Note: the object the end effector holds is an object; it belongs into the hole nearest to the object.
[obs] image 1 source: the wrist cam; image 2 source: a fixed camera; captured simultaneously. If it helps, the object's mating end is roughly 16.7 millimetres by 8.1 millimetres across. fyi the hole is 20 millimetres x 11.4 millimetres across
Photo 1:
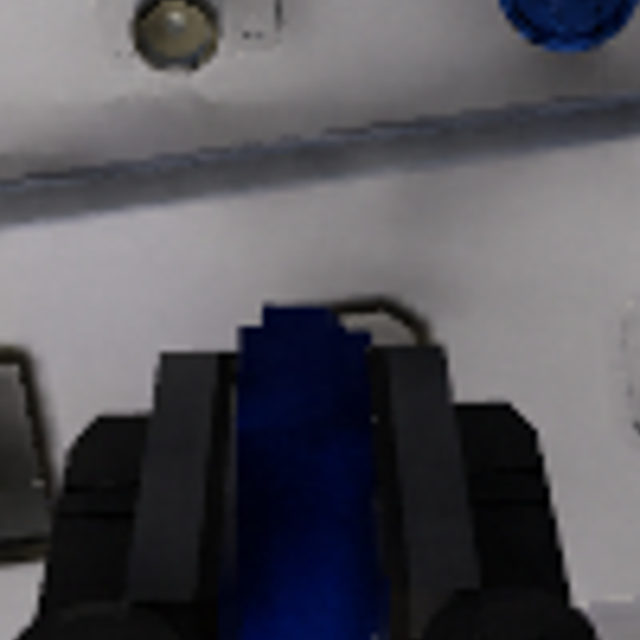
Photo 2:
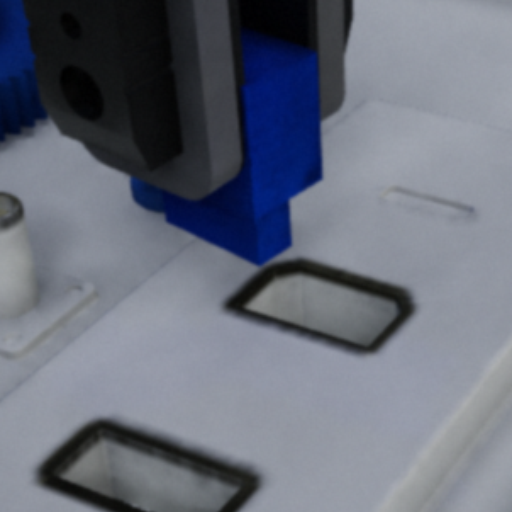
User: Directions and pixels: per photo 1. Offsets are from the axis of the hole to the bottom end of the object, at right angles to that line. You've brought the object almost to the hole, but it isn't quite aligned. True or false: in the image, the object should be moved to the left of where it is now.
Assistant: False
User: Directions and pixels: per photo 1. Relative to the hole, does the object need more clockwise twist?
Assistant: No.
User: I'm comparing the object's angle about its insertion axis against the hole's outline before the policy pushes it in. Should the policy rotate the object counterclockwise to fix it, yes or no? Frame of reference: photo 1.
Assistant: Yes.
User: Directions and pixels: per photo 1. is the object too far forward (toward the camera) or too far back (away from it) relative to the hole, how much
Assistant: too far forward, 9.1 mm
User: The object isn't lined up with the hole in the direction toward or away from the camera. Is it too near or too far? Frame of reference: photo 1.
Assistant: Too near
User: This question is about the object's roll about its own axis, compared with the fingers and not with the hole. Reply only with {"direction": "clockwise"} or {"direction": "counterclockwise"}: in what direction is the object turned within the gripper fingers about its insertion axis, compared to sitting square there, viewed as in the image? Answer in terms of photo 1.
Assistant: {"direction": "clockwise"}
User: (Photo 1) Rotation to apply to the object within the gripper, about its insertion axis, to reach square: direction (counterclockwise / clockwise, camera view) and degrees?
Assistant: counterclockwise, 3.2°
